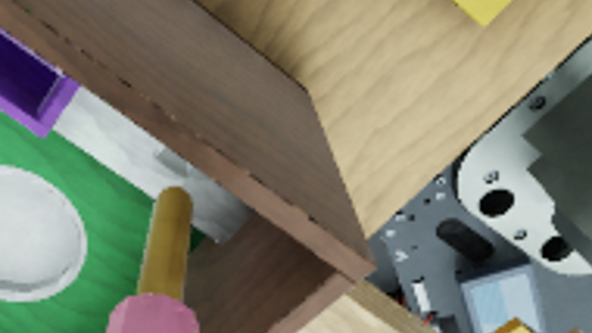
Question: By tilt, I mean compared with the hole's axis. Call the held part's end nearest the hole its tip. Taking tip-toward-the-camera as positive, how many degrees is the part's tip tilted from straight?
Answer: 8 degrees

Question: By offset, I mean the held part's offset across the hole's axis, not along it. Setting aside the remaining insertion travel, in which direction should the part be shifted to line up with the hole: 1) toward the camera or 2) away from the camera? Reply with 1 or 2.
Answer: 2

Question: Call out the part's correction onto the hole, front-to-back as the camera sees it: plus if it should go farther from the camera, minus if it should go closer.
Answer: +2.4 mm

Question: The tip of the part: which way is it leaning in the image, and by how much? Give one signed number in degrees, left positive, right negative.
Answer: -2°

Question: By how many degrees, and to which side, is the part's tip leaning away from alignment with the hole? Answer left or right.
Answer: 2 degrees, right

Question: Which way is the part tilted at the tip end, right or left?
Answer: Right
